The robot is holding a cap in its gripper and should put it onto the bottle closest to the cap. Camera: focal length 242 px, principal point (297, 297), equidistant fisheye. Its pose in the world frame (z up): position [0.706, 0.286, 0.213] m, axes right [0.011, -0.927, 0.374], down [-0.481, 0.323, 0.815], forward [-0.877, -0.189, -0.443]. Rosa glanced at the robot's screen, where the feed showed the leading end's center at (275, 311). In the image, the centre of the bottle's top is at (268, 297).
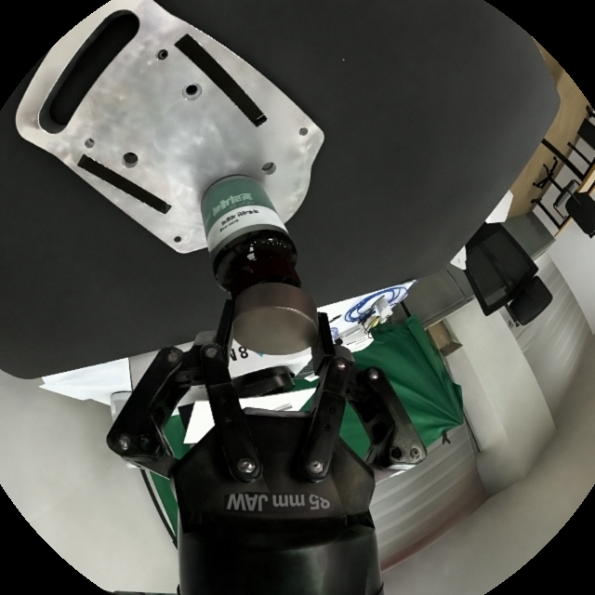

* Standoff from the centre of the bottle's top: 11.9 mm

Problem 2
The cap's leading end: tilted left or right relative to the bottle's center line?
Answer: Right

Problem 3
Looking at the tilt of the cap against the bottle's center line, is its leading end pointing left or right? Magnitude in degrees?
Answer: Right, 20°
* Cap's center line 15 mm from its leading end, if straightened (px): (283, 331)
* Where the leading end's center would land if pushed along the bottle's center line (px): (269, 296)
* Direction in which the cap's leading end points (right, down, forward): [-0.01, -0.75, 0.66]

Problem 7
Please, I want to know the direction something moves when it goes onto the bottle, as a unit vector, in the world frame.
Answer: [0.00, 0.00, -1.00]

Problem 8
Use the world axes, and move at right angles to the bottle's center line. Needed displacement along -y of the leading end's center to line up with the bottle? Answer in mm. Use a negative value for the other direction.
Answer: -0.7

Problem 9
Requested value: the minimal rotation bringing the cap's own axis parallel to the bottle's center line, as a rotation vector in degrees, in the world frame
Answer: [21, -13, 0]
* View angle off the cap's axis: 52°

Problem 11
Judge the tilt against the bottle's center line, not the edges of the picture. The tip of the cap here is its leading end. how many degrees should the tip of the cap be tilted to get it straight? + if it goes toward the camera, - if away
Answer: +15°

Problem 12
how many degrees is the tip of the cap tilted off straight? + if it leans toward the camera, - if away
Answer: -15°
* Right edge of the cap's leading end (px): (317, 307)
